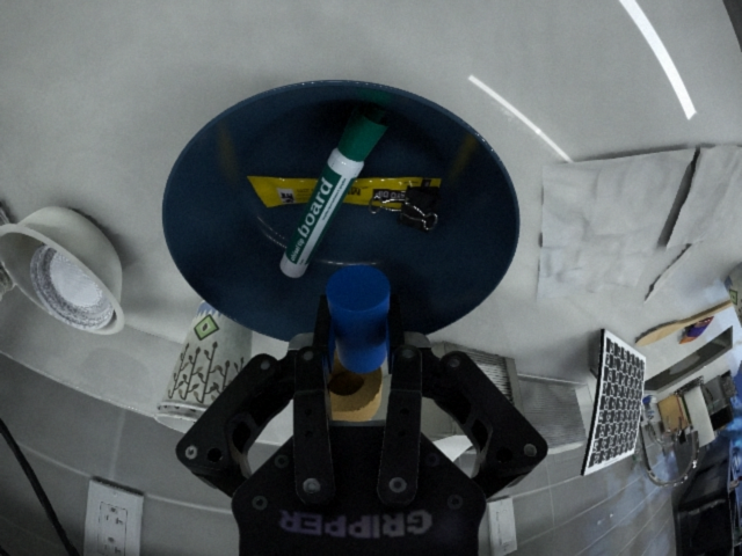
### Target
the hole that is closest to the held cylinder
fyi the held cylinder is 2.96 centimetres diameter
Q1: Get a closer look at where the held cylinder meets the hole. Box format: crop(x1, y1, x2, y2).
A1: crop(250, 270, 430, 450)
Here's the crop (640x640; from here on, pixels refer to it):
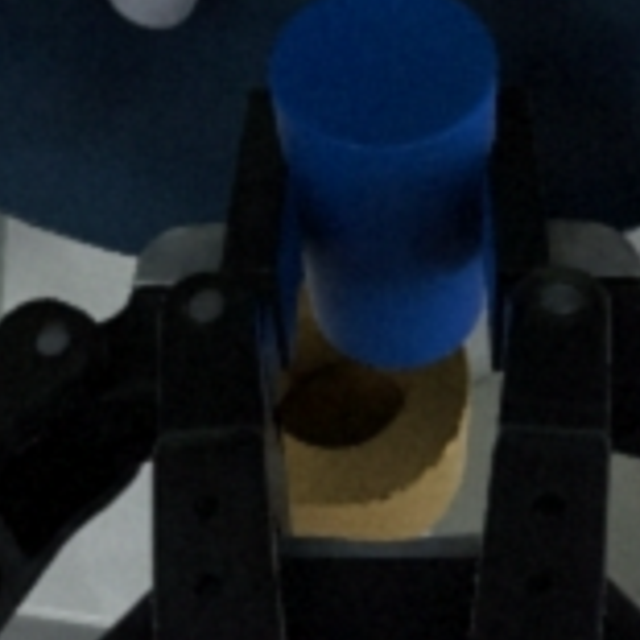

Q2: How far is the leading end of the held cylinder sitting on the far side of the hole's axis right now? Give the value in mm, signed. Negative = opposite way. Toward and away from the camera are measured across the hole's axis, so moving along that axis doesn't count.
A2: -5.1

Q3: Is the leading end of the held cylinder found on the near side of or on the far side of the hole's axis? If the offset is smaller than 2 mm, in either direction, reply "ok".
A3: near side

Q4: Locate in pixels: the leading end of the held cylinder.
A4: (397, 293)

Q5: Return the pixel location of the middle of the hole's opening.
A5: (334, 378)

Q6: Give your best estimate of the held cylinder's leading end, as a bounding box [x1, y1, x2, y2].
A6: [311, 221, 484, 370]

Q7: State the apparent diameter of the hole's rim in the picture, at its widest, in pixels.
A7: 150 px

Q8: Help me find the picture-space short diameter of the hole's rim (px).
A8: 137 px

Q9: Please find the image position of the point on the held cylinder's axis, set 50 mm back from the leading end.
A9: (385, 109)

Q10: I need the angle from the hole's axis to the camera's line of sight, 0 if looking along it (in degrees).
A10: 22 degrees

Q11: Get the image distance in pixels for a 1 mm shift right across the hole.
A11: 4.8

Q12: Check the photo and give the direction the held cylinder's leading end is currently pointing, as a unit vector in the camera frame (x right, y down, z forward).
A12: [0.01, 0.68, 0.73]

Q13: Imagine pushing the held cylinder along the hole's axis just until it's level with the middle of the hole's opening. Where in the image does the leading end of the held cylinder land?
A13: (404, 391)

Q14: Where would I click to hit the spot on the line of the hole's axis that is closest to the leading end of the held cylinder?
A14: (313, 277)
